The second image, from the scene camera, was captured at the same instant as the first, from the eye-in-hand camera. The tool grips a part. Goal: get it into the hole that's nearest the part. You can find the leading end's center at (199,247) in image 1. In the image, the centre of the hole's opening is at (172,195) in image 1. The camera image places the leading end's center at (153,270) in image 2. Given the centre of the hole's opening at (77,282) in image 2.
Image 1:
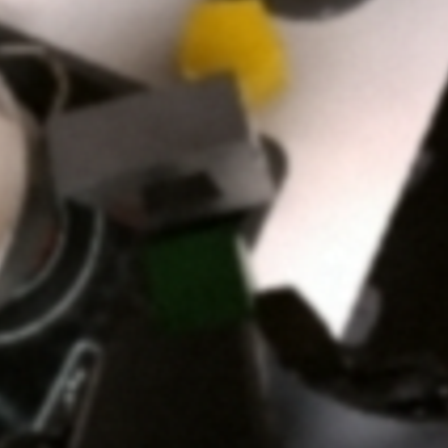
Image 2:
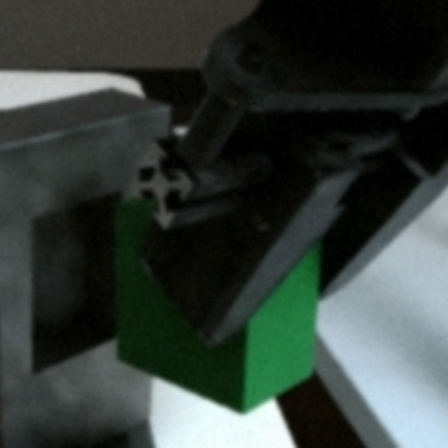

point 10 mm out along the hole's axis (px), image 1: (178,225)
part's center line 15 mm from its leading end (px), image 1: (210,298)
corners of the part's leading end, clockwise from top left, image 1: (142,245), (231,223), (247,249), (172,268)
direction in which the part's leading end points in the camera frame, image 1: [-0.20, -0.87, 0.45]
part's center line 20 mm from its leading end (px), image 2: (219,292)
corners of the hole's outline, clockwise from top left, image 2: (31,217), (122,189), (116,338), (31,375)
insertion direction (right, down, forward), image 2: [-0.70, -0.36, 0.62]
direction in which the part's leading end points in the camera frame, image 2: [-0.71, -0.27, 0.65]
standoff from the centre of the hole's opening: 19.6 mm
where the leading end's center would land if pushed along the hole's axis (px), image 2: (97,244)
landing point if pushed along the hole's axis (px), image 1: (186,185)
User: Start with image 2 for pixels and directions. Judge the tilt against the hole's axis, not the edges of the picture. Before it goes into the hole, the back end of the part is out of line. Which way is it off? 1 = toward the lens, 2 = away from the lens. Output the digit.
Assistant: 1
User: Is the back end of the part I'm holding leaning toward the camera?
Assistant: Yes.
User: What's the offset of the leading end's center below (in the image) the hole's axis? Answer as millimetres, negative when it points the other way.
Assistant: -10.9
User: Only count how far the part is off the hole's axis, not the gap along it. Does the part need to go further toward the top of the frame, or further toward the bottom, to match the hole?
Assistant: Further toward the bottom
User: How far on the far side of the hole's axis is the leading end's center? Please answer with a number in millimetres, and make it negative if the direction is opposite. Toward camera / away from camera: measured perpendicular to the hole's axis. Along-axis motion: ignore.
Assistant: +0.4
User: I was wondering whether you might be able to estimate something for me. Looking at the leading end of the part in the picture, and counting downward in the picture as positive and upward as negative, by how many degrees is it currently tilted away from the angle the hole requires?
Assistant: +5°
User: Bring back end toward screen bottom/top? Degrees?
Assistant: Toward screen bottom, 5°
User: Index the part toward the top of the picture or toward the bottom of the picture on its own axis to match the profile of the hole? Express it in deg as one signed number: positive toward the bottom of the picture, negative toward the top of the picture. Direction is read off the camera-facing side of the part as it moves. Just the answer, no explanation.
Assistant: +1
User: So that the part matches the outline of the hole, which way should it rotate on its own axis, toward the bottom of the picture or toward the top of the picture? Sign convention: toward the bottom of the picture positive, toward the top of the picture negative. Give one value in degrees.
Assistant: +1
